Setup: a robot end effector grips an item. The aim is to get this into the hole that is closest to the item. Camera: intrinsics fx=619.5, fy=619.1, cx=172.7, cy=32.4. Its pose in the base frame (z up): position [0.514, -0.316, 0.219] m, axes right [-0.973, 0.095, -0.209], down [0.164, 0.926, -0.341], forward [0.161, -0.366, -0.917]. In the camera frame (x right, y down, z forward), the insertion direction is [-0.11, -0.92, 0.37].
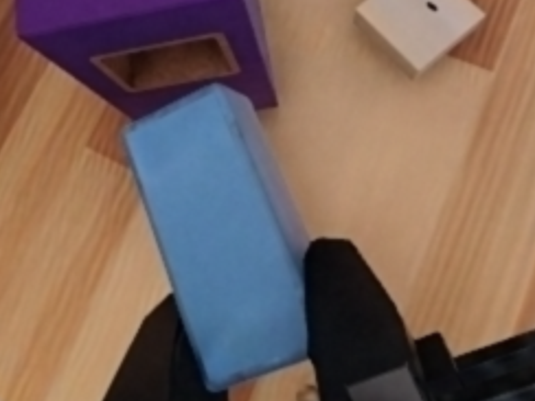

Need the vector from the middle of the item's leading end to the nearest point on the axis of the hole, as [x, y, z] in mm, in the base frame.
[2.7, 0.1, 0.2]

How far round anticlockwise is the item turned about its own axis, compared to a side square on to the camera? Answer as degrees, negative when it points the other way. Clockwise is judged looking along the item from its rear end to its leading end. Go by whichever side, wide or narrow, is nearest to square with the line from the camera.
17

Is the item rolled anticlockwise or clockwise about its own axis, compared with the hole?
Anticlockwise

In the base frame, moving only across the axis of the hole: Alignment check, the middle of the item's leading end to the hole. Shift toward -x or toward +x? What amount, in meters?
+x, 0.0027 m

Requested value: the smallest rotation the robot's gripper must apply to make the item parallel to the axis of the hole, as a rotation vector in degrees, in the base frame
[2, 0, -14]

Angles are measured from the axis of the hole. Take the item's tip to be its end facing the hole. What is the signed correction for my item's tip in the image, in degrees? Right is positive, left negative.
14°

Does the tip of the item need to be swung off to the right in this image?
Yes.

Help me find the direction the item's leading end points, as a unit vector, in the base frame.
[0.26, -0.97, 0.04]

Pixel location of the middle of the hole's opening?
(170, 65)

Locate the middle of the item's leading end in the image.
(186, 110)

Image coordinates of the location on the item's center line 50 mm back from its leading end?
(264, 311)

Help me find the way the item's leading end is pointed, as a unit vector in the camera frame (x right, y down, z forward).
[-0.35, -0.86, 0.36]

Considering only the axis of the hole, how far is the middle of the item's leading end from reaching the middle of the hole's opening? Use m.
0.0127 m

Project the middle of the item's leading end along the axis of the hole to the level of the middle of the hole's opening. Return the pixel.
(180, 64)
